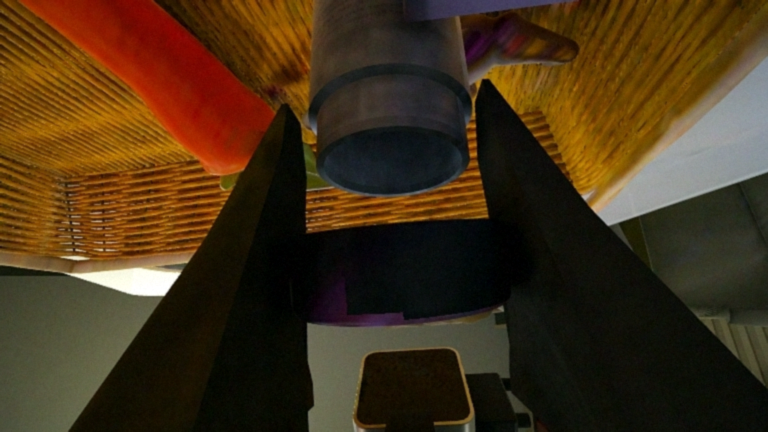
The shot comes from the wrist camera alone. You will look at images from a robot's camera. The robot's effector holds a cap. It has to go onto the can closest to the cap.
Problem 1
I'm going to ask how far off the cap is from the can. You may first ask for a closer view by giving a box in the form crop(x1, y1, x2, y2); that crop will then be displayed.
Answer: crop(270, 120, 560, 410)
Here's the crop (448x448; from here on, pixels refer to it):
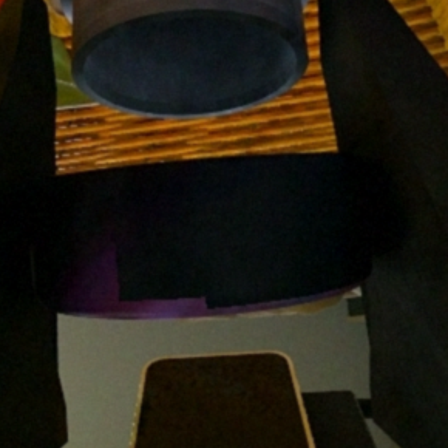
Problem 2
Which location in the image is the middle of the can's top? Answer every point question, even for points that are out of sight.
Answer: [189, 75]
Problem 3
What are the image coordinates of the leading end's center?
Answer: [192, 171]
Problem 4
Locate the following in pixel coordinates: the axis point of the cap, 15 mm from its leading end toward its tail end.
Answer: [200, 270]
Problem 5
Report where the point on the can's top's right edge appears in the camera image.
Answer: [308, 68]
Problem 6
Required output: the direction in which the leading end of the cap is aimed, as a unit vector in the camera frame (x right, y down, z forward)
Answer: [-0.08, -0.99, 0.10]
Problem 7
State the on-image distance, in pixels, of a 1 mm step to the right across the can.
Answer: 5.9
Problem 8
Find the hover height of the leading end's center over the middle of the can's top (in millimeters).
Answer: 18.2 mm
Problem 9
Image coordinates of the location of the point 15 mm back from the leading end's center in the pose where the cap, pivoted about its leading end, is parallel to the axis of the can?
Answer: [197, 270]
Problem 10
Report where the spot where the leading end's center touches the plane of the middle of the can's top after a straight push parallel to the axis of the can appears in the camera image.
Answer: [187, 65]
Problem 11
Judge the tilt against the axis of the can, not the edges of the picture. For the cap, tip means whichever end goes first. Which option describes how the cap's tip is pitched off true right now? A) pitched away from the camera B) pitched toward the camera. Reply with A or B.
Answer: B
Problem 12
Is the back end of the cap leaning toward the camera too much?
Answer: No
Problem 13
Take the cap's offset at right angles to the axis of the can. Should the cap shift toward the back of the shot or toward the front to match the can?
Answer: Toward the back
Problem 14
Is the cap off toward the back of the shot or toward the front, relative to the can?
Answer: Toward the front
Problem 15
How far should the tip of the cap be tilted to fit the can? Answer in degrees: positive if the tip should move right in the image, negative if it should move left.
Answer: +2°
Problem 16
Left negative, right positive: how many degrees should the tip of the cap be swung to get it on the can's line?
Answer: 2°
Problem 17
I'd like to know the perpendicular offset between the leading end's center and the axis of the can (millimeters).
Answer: 3.6 mm
